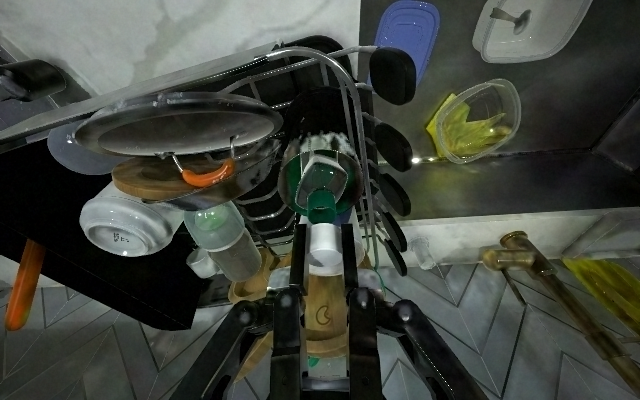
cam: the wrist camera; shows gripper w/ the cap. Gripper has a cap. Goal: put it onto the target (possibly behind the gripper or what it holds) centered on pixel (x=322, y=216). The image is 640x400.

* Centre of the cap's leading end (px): (323, 233)
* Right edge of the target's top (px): (336, 215)
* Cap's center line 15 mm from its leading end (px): (324, 254)
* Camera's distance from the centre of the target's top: 15.2 cm
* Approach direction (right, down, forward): [-0.03, -0.66, 0.75]
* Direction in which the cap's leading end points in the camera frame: [-0.01, -0.74, 0.67]
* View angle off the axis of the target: 46°
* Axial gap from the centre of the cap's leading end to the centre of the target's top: 13.1 mm
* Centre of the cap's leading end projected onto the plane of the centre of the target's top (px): (322, 218)
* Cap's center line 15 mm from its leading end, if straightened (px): (324, 252)

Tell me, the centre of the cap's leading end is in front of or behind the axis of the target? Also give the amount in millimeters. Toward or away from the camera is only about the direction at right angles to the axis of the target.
Behind, 2.7 mm

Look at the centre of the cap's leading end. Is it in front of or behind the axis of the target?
Behind

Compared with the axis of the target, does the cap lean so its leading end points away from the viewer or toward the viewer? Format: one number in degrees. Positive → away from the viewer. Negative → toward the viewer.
-6

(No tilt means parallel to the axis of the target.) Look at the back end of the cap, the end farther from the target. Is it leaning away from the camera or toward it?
Away
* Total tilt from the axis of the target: 6°
